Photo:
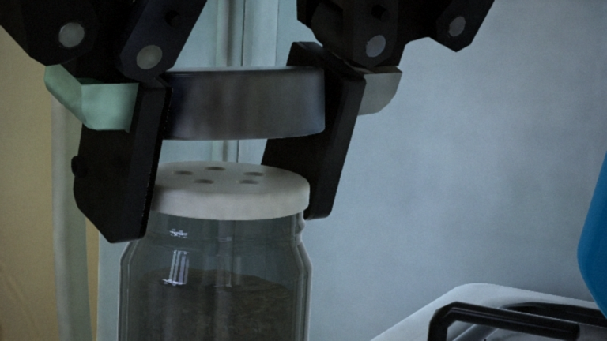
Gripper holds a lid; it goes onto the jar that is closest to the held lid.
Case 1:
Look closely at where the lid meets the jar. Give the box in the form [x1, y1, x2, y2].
[50, 0, 340, 290]
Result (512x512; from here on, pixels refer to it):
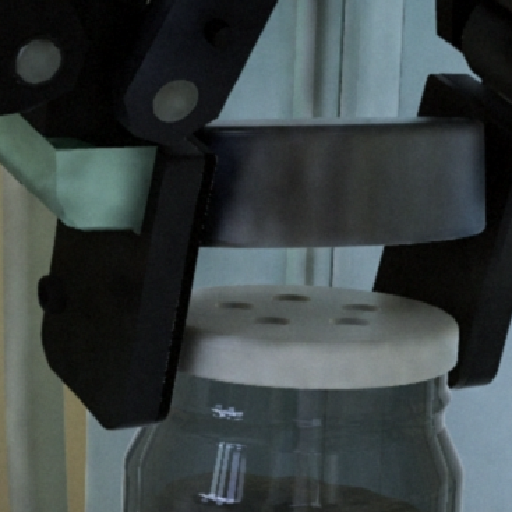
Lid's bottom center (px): x=309, y=234
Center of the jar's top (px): x=301, y=310
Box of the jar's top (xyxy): [144, 281, 458, 343]
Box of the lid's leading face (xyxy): [131, 222, 485, 249]
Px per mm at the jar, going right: 8.1
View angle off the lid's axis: 86 deg
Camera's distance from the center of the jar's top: 26.5 cm
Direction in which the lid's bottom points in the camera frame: [0.02, 0.99, 0.11]
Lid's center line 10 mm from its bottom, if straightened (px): x=312, y=154
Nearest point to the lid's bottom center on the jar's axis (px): x=304, y=234
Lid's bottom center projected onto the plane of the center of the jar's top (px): x=306, y=310

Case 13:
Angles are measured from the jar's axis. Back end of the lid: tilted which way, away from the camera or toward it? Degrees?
Away from the camera, 5°

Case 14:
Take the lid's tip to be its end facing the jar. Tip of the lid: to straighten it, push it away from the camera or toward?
Away

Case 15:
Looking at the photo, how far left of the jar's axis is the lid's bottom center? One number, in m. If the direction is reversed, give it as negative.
-0.0005

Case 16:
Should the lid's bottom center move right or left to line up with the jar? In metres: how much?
Left, 0.0005 m

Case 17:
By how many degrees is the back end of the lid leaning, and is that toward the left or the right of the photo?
4°, toward the left.

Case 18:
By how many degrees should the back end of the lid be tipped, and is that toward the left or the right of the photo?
4°, toward the right.
